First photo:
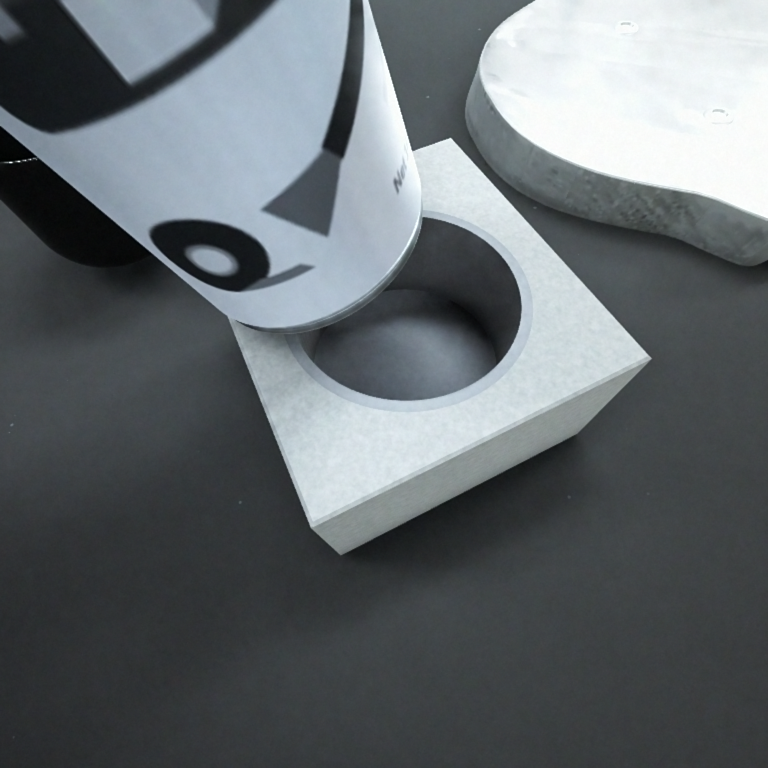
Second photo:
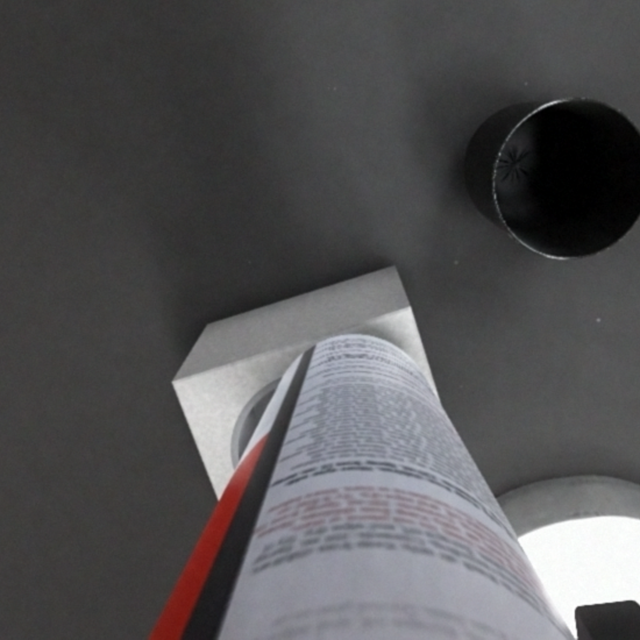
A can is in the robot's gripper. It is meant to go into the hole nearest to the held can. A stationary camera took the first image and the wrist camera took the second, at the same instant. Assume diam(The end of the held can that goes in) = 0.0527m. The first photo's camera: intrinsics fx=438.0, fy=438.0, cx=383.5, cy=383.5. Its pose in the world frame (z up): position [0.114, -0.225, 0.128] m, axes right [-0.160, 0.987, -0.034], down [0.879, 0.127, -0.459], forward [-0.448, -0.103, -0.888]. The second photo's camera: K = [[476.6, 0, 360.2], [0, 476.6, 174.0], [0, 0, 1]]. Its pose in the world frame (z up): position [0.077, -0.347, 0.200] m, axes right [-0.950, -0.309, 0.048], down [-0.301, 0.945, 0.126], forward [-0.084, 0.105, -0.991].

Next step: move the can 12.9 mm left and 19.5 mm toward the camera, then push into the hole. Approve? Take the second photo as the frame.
No. That move goes the wrong way. Tilt the can's tail end 16° away from the camera, pivoting on its leading end. Shift the can 12.9 mm left and 19.5 mm away from the camera. Then guide it straight in.
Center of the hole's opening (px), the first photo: (405, 297)
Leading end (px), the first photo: (311, 234)
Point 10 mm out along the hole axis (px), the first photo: (405, 267)
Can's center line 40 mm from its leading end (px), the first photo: (190, 47)
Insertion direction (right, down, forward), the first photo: [0.03, 0.46, 0.89]
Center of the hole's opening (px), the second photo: (315, 448)
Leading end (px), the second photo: (353, 415)
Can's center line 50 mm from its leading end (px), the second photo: (355, 494)
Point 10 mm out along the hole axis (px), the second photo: (313, 469)
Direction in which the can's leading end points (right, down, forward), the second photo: [-0.02, 0.15, 0.99]
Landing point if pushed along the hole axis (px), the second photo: (352, 396)
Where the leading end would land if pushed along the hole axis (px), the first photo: (319, 266)
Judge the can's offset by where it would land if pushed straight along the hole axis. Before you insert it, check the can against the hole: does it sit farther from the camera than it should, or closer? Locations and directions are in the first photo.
Farther
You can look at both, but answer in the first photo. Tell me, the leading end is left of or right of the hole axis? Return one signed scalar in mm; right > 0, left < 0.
-19.7
